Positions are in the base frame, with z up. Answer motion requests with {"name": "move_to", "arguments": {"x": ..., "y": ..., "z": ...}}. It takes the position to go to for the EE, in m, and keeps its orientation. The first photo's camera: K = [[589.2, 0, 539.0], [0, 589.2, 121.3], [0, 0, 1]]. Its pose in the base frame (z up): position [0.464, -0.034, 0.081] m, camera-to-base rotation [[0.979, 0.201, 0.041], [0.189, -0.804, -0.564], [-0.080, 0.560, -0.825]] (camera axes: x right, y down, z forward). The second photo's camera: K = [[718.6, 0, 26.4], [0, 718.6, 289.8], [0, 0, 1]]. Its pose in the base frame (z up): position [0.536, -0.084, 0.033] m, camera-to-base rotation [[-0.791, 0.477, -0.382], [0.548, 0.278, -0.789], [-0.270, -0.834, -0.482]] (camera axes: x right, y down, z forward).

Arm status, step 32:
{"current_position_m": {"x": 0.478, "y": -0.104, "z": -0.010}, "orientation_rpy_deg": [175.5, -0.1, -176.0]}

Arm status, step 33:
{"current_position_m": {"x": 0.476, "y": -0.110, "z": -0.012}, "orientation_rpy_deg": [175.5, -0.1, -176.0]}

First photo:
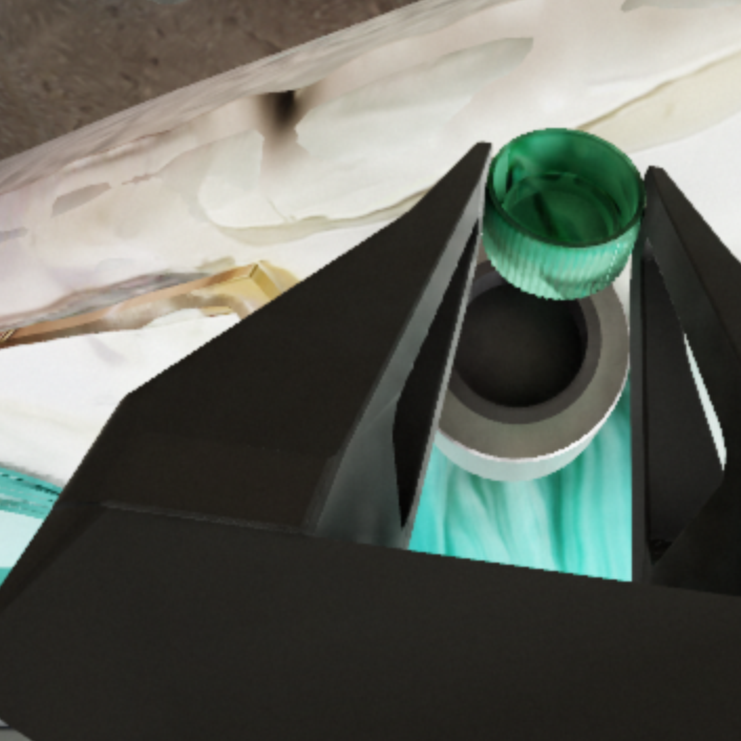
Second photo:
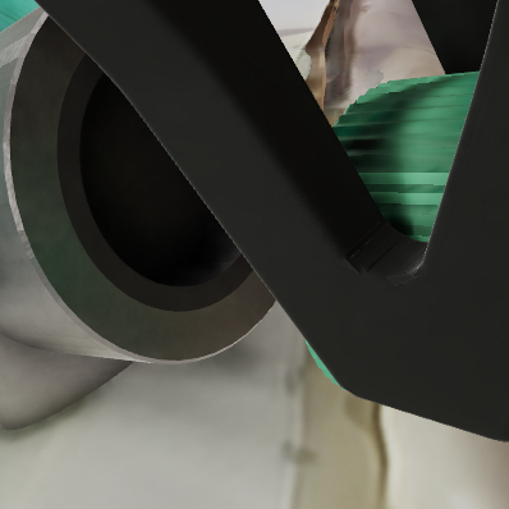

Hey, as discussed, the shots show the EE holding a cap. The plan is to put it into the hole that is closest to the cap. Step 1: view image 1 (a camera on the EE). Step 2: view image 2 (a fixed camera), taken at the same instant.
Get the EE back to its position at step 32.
{"name": "move_to", "arguments": {"x": 0.478, "y": -0.104, "z": -0.010}}
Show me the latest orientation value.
[175.5, -0.1, -176.0]
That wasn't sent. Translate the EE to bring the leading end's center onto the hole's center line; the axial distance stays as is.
{"name": "move_to", "arguments": {"x": 0.471, "y": -0.114, "z": -0.001}}
